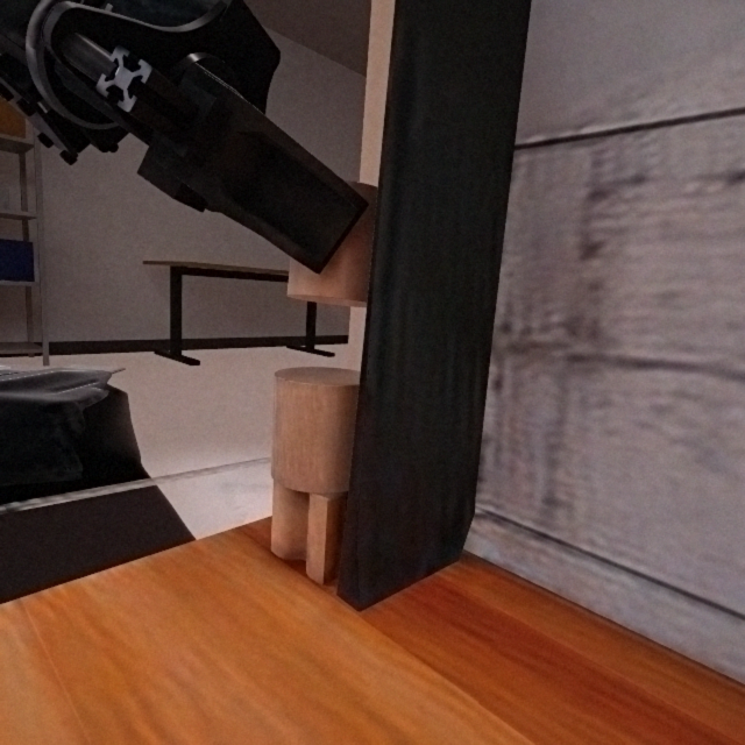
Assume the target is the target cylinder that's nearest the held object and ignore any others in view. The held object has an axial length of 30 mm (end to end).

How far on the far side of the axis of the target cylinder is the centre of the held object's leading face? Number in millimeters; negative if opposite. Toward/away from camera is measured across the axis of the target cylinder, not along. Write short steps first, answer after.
Leading end at (337, 301), target cylinder at (326, 375)
Gap along the axis ≈ 20.8 mm
Pushed straight on, it lands at (333, 373)
Its miss has a component of 2.1 px away from the camera
Scale that way ≈ 0.59 px/mm
Offset = 2.1 / 0.59 = 3.6 mm
Answer: +3.6
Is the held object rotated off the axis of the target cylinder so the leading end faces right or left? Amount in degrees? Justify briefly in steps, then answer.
Leading end at (337, 301)
10 mm back along its center line: (340, 266)
If it were straight, that would be at (339, 266)
The difference has a component of 1.9 px right
At about 3.52 px/mm, that's 1.9 / 3.52 = 0.5 mm
Its rear end leans asin(0.5 / 10) = 3° that way, so its leading end points left
Answer: Left, 3°
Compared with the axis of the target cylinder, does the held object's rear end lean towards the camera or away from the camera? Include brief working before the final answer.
If it were straight, the held object would be seen about 88° from end-on
It's seen about 94° from end-on
Its rear end leans 94 - 88 = 6° away from the camera, so its leading end points towards the camera
Answer: Away
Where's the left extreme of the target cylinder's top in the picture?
(274, 372)
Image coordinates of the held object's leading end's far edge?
(336, 305)
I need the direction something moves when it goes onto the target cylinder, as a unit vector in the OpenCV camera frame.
[-0.07, 0.98, 0.16]
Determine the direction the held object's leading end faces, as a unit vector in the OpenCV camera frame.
[-0.11, 0.99, 0.06]
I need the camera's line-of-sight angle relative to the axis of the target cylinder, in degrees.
80°
